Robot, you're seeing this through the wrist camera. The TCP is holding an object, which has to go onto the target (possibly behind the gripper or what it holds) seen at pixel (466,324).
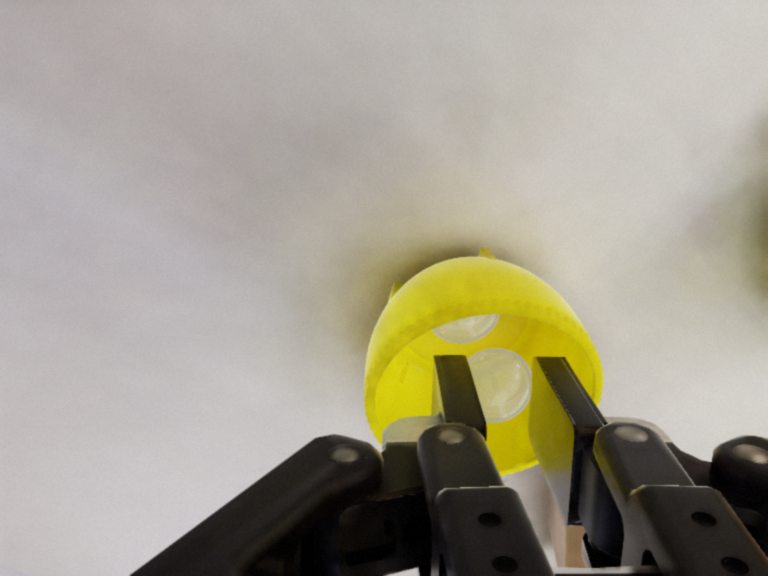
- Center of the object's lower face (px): [491, 380]
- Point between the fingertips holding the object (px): [494, 394]
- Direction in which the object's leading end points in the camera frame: [-0.02, -0.45, 0.89]
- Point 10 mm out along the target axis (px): [472, 348]
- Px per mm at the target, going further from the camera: 2.9
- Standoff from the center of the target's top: 22.6 mm
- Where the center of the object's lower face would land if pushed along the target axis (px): [476, 322]
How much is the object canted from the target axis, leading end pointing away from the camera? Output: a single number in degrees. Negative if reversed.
+9
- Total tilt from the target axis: 9 degrees
